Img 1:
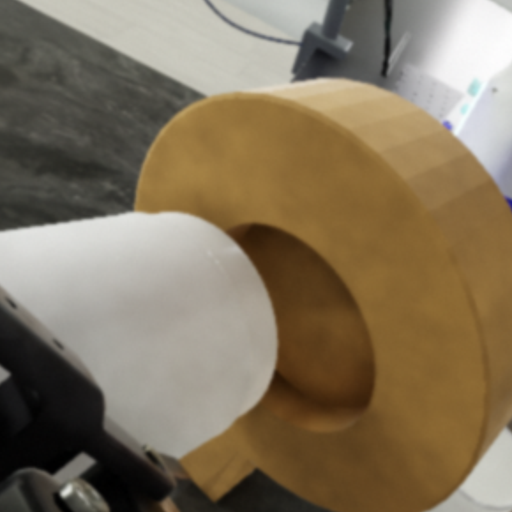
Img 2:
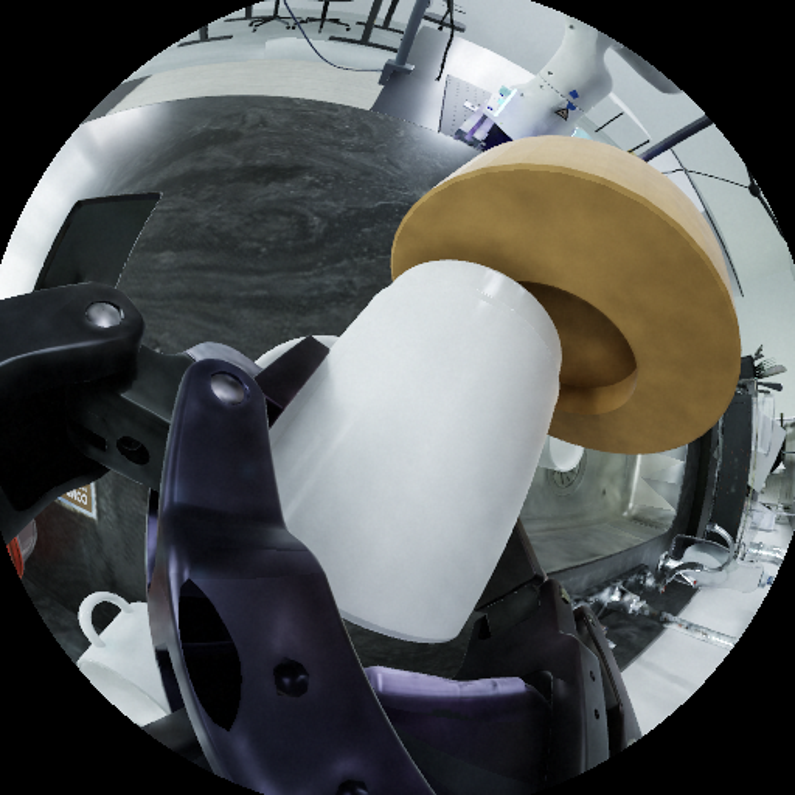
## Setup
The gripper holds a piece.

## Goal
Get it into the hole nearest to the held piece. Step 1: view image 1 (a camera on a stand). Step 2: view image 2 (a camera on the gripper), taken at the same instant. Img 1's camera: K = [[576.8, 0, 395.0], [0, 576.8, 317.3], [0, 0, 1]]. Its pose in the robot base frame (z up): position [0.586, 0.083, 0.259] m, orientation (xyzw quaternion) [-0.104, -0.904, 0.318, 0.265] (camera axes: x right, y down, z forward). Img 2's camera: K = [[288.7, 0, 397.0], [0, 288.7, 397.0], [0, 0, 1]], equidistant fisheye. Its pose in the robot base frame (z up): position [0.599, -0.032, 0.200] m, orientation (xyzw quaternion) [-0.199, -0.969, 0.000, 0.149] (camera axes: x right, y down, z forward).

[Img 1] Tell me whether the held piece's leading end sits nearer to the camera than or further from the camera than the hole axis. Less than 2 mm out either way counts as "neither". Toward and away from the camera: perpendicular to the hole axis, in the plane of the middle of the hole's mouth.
Further
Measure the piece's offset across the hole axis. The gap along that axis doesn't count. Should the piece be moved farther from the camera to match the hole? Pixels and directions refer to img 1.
No
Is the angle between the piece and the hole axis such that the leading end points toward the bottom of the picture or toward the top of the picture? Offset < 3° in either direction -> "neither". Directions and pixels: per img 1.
Down
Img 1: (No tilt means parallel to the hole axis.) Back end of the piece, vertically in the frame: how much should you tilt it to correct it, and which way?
5°, down
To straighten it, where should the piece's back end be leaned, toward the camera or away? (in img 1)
It should be leaned away from the camera.
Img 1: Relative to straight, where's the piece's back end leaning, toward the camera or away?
It's leaning toward the camera.
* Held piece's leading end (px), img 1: (195, 318)
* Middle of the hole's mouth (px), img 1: (281, 334)
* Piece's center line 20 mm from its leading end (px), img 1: (144, 337)
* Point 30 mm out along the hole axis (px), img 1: (204, 381)
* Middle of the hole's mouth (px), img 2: (545, 359)
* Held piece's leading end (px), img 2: (470, 339)
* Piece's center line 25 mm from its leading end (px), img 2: (441, 392)
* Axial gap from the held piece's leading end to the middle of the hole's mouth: 9.4 mm
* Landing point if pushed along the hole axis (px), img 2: (481, 321)
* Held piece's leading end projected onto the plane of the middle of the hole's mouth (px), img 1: (218, 307)
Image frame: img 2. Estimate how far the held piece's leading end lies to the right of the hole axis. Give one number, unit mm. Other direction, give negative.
-28.0
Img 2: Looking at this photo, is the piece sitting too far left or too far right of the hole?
It's sitting too far left.
